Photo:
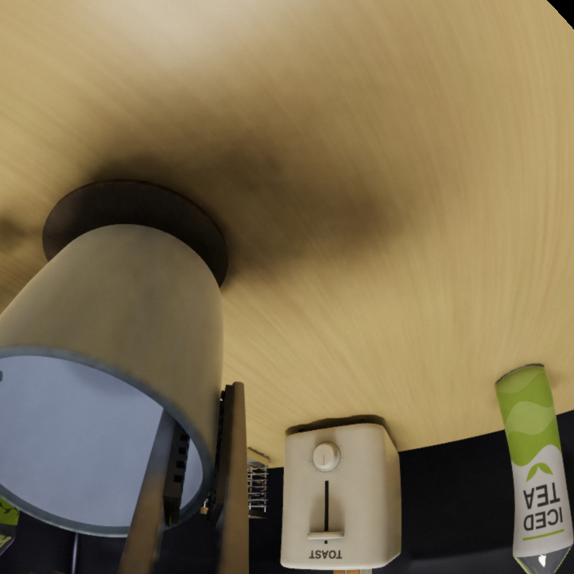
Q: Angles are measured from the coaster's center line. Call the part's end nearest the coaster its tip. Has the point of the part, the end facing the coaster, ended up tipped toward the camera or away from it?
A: Away from it
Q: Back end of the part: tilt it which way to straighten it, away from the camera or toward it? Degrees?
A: Away from the camera, 28°
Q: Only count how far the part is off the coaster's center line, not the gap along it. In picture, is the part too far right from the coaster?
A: Yes
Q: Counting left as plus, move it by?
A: 5.6 mm
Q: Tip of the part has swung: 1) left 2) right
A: 2
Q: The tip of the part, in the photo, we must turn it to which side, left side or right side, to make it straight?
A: left
